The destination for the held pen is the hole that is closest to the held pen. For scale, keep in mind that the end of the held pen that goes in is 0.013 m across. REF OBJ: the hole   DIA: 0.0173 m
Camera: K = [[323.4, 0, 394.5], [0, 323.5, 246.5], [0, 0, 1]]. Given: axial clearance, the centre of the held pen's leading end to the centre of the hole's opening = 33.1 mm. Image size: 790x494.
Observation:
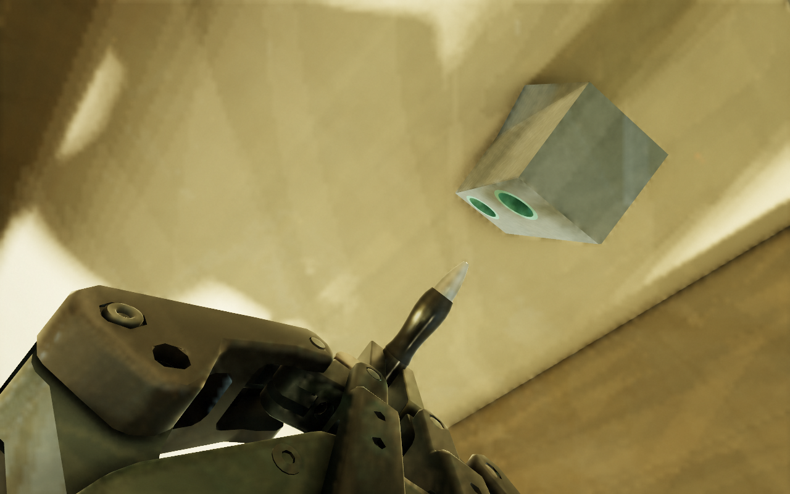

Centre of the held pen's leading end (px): x=466, y=262
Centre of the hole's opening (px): x=515, y=205
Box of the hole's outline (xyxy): [498, 192, 533, 217]
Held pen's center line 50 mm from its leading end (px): x=394, y=358
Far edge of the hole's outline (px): x=511, y=209
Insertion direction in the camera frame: [0.60, -0.80, -0.01]
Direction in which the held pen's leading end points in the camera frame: [0.61, -0.80, 0.04]
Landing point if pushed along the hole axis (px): x=514, y=198
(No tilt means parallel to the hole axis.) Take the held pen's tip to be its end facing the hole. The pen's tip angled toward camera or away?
away
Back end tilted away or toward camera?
toward
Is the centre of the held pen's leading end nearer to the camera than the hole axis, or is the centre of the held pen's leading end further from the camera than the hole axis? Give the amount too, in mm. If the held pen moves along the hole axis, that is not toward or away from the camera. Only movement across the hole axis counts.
Nearer, 6.2 mm
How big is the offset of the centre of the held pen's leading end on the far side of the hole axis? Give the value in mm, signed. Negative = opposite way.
-6.2
